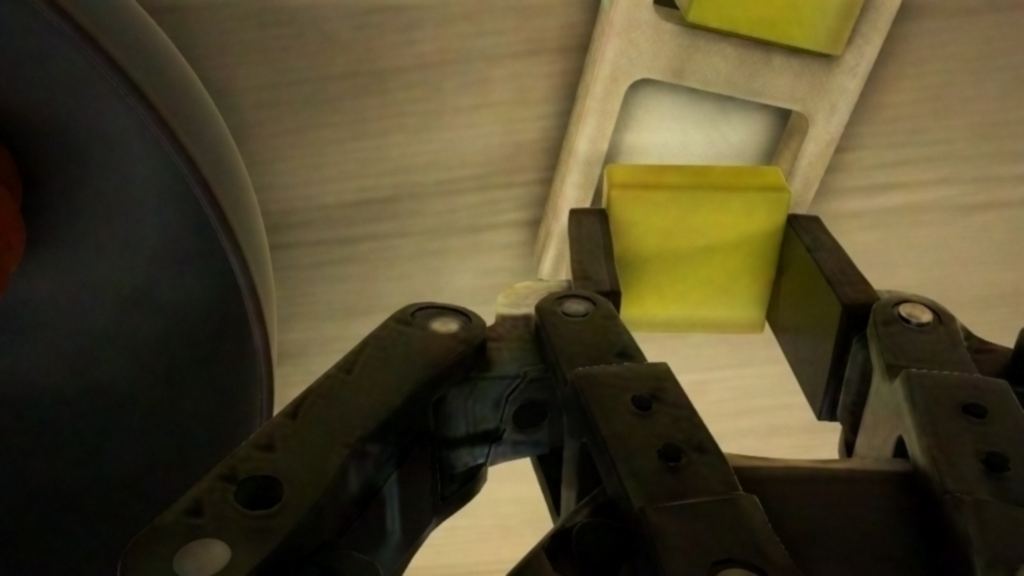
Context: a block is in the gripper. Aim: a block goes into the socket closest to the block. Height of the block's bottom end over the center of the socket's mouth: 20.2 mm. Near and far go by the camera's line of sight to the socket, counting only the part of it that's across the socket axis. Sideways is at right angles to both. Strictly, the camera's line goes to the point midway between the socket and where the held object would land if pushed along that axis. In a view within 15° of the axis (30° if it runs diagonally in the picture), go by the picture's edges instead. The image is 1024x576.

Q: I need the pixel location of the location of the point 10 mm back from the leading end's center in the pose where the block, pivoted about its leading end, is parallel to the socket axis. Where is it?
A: (691, 262)

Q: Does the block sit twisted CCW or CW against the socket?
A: It sits twisted 12° CCW.

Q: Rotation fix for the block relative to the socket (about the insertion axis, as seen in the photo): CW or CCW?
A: CW

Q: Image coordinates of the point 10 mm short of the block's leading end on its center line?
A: (689, 264)

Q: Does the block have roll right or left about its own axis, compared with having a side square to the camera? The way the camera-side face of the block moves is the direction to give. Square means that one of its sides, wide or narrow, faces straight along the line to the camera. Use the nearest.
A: right

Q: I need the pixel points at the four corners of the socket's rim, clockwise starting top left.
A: (629, 73), (815, 114), (747, 274), (579, 242)

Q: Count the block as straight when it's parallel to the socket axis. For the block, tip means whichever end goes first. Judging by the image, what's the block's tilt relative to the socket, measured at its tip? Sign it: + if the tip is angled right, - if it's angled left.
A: 2°

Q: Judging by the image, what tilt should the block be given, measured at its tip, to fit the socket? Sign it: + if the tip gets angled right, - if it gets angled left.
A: -2°

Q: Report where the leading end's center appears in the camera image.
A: (682, 236)

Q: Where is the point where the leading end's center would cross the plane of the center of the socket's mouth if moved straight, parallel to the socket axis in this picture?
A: (666, 191)

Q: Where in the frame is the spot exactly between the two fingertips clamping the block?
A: (684, 256)

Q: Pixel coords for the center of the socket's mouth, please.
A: (692, 181)

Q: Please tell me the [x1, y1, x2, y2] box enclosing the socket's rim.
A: [579, 73, 815, 274]

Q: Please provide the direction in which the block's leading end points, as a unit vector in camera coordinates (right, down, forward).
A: [0.02, -0.56, 0.83]

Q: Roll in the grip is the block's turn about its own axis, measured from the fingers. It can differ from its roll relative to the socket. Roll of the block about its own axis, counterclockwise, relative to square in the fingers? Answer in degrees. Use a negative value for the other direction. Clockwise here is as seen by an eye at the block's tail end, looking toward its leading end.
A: 1
